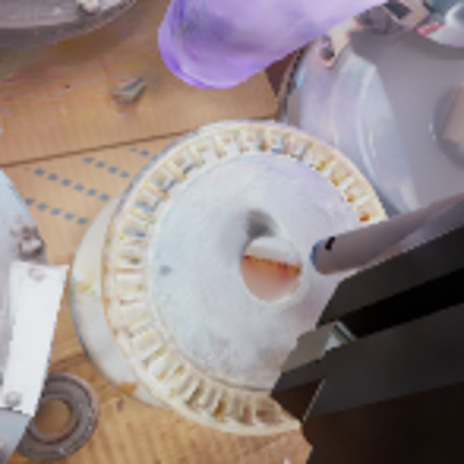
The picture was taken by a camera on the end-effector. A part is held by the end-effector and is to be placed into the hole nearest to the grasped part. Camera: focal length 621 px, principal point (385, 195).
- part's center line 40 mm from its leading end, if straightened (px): (387, 243)
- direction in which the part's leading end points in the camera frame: [-0.56, 0.21, 0.80]
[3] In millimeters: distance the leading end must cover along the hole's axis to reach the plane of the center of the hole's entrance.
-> Unclear from this far: probably 15 to 42 mm. A closer look would help.
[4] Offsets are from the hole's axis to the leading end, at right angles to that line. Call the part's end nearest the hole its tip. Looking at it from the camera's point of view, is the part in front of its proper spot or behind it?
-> behind
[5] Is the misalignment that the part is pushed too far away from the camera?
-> Yes
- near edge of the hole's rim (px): (241, 276)
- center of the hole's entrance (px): (272, 268)
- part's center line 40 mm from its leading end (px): (386, 241)
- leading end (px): (326, 257)
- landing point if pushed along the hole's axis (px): (289, 266)
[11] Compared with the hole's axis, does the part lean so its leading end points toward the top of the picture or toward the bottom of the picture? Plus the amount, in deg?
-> down, 1°
